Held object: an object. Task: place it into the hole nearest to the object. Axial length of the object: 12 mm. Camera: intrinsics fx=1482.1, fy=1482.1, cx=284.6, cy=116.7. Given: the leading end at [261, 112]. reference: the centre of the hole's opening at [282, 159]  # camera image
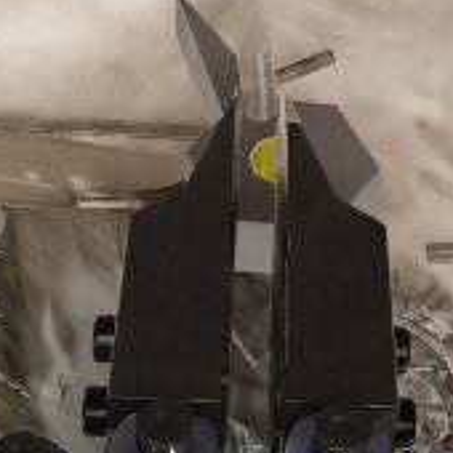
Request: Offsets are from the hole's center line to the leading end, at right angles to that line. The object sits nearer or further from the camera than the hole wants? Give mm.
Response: Nearer, 17.2 mm.
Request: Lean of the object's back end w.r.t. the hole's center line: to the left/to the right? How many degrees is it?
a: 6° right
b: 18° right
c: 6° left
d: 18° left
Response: c
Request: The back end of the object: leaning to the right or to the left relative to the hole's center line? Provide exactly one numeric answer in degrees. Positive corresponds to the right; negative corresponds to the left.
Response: -6
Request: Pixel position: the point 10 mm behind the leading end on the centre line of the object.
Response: [254, 54]
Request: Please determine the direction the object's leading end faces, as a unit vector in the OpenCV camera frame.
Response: [0.08, 0.73, 0.67]
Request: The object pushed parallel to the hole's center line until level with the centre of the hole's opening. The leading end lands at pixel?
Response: [257, 246]
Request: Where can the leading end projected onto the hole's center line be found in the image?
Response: [288, 25]
